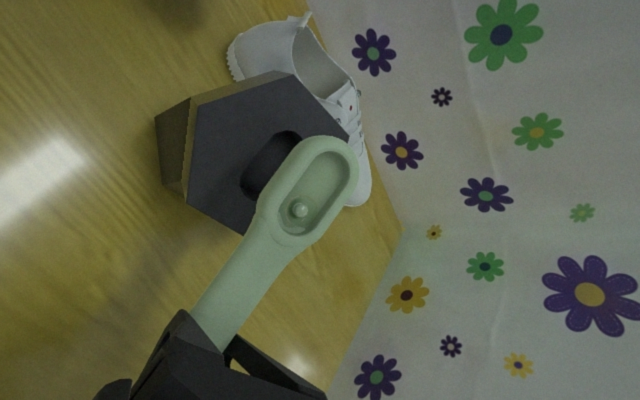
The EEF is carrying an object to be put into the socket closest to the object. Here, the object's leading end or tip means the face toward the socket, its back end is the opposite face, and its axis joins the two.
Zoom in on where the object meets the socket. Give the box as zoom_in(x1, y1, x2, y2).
zoom_in(210, 90, 390, 270)
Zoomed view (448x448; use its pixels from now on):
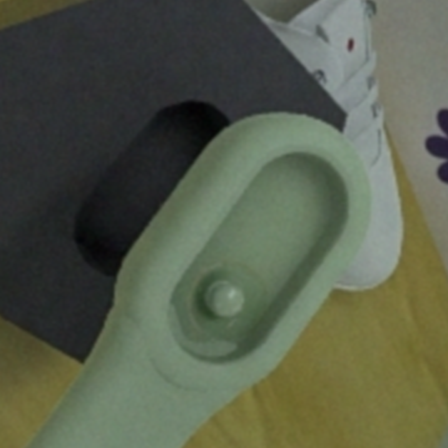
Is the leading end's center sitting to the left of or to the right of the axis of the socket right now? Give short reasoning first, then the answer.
Leading end at [207, 231], socket at [159, 192]
Gap along the axis ≈ 27.7 mm
Pushed straight in, it lands at [173, 198]
Its miss has a component of 12.8 px to the right
Scale that way ≈ 3.37 px/mm
Offset = 12.8 / 3.37 = 3.8 mm
=> right
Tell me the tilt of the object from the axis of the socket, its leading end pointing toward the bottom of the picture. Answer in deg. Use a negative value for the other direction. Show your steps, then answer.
Leading end at [207, 231]
30 mm back along its center line: [244, 251]
If it were straight, that would be at [254, 278]
The difference has a component of 27.1 px toward the top of the picture
At about 3.98 px/mm, that's 27.1 / 3.98 = 6.8 mm
Its back end leans asin(6.8 / 30) = 13° that way, so its leading end points toward the bottom of the picture
=> 13
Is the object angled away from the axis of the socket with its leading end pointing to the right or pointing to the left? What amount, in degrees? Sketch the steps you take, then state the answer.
Leading end at [207, 231]
30 mm back along its center line: [244, 251]
If it were straight, that would be at [254, 278]
The difference has a component of 8.8 px to the left
At about 4.11 px/mm, that's 8.8 / 4.11 = 2.1 mm
Its back end leans asin(2.1 / 30) = 4° that way, so its leading end points to the right
=> right, 4°
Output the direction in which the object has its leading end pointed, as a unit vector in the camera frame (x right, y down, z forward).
[-0.35, -0.20, 0.92]
